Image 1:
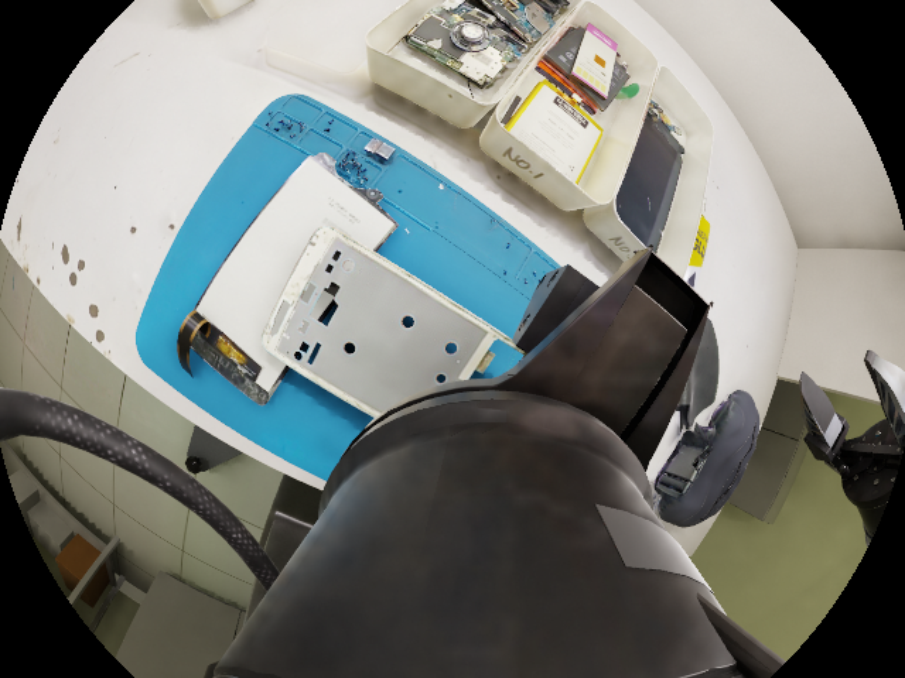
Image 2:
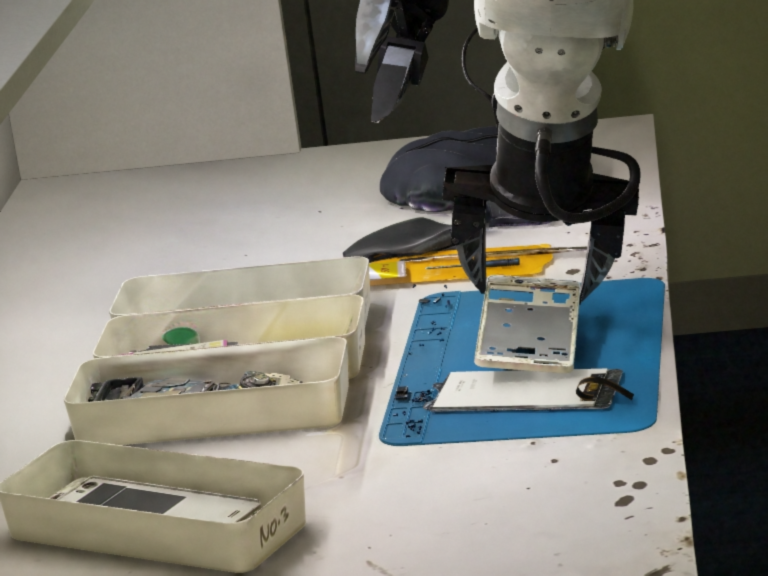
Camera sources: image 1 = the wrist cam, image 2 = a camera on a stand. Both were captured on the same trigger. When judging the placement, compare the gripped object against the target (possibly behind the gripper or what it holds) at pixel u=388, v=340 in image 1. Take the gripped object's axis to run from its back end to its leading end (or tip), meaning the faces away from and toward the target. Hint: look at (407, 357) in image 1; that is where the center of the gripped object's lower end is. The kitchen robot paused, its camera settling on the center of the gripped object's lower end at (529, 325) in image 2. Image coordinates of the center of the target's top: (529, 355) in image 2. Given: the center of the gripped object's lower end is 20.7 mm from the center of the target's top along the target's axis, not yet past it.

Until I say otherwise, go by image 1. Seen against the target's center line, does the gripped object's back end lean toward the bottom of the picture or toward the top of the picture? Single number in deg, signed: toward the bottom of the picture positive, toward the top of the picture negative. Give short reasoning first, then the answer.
Leading end at (407, 357)
10 mm back along its center line: (406, 363)
If it were straight, that would be at (409, 361)
The difference has a component of 1.8 px toward the bottom of the picture
At about 2.01 px/mm, that's 1.8 / 2.01 = 0.9 mm
Its back end leans asin(0.9 / 10) = 5° that way, so its leading end points toward the top of the picture
Answer: 5

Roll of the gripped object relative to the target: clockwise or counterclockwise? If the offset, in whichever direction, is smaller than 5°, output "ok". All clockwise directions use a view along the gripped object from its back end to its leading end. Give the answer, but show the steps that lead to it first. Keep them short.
Across its leading end, its midline runs from (288, 284) to (518, 420)
Matched to the target, that would run from (289, 282) to (516, 422)
So it's rolled about 1° counterclockwise
Answer: ok

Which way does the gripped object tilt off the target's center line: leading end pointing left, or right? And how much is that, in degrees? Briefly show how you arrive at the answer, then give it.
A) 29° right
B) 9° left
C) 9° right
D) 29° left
Leading end at (407, 357)
10 mm back along its center line: (406, 363)
If it were straight, that would be at (409, 361)
The difference has a component of 3.3 px left
At about 2.03 px/mm, that's 3.3 / 2.03 = 1.6 mm
Its back end leans asin(1.6 / 10) = 9° that way, so its leading end points right
Answer: C

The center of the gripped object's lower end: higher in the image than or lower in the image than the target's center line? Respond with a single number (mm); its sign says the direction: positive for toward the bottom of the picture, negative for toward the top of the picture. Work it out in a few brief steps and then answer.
Leading end at (407, 357), target at (388, 340)
Gap along the axis ≈ 20.7 mm
Pushed straight on, it lands at (402, 351)
Its miss has a component of 11.3 px toward the bottom of the picture
Scale that way ≈ 1.71 px/mm
Offset = 11.3 / 1.71 = 6.6 mm
Answer: 6.6
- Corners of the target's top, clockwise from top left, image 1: (286, 84), (628, 329), (493, 542), (128, 352)
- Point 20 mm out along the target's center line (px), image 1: (391, 345)
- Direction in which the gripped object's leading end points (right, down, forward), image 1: [-0.10, -0.22, 0.97]
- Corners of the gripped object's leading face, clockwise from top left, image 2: (487, 280), (580, 287), (573, 374), (473, 366)
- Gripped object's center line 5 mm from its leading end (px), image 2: (529, 319)
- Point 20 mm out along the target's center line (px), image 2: (526, 331)
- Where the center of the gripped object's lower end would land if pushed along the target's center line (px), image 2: (531, 350)

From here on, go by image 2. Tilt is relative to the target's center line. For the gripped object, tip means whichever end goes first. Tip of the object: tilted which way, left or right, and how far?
9° to the left

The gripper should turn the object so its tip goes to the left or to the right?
So the tip goes to the right.

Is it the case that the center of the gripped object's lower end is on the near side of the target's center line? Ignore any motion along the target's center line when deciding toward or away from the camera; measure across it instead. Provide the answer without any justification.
No

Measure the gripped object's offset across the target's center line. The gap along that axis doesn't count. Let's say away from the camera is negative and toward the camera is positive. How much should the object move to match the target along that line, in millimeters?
+10.3 mm
